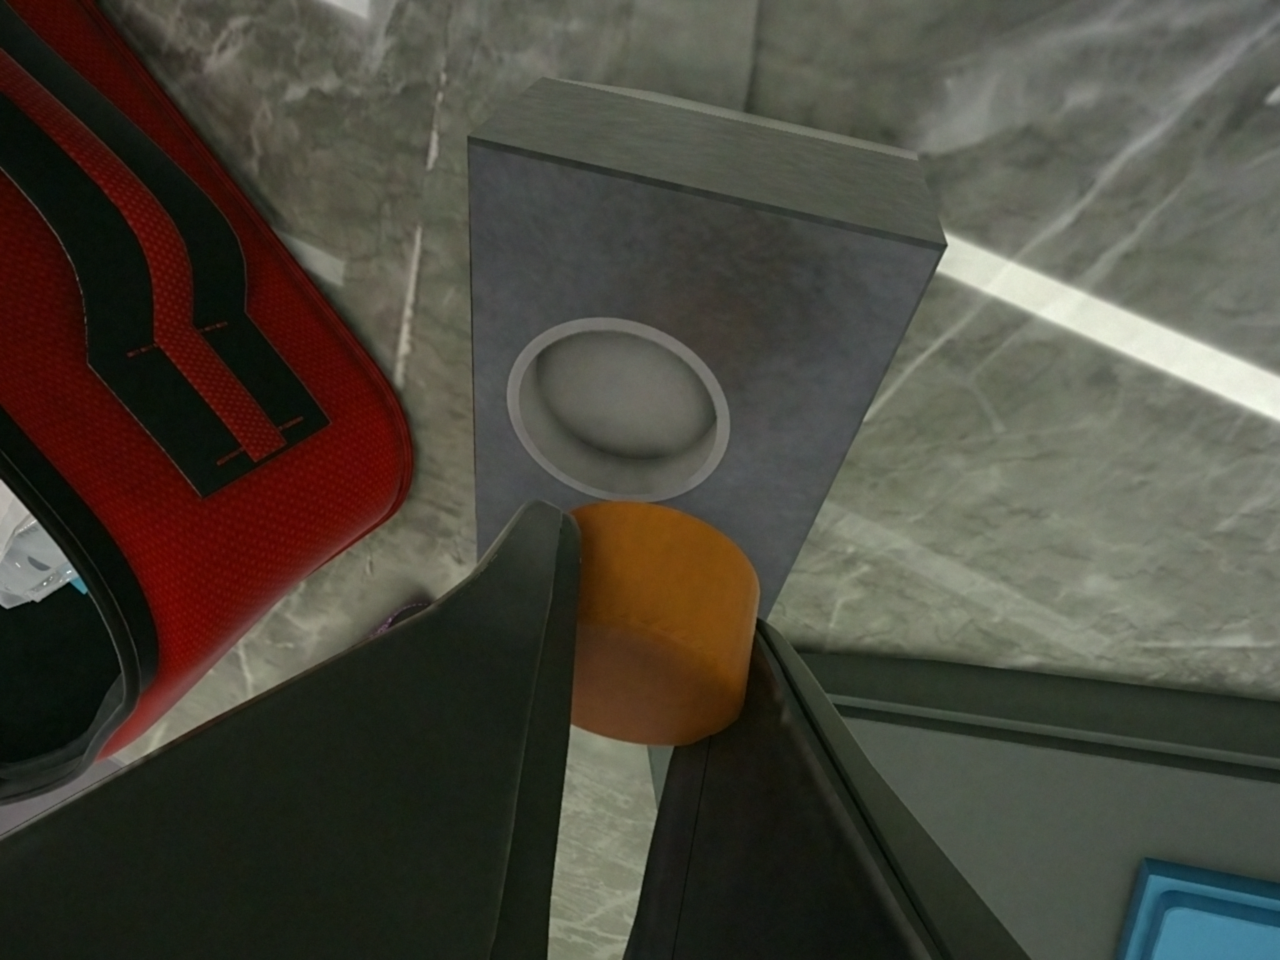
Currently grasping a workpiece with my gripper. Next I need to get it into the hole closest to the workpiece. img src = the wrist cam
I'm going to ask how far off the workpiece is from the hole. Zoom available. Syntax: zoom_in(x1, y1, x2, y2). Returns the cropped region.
zoom_in(410, 190, 970, 750)
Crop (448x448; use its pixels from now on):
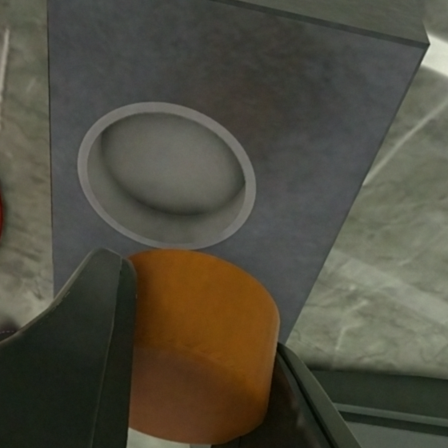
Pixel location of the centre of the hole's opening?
(164, 184)
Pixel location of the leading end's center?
(189, 312)
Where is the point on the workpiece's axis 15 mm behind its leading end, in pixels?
(166, 397)
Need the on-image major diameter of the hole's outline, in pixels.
163 px
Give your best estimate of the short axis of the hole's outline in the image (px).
126 px
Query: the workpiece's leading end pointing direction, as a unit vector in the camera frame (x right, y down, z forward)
[0.22, -0.68, 0.69]
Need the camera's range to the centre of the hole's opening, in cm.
10.5 cm
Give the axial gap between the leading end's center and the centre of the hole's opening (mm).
27 mm
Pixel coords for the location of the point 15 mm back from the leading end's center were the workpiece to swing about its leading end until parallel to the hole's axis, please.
(169, 395)
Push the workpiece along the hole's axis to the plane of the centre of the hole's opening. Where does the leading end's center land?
(214, 204)
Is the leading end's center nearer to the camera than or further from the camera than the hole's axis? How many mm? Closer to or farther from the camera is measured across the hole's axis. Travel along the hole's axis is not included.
further, 1 mm
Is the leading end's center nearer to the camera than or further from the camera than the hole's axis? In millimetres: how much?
further, 1 mm
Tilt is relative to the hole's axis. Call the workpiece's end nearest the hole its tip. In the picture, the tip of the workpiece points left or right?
right
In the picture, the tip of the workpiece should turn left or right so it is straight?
left
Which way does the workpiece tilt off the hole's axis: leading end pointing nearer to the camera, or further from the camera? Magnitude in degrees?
nearer, 3°
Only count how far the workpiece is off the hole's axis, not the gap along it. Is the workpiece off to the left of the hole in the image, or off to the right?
It's off to the right.
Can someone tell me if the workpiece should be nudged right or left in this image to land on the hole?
It should be nudged left.
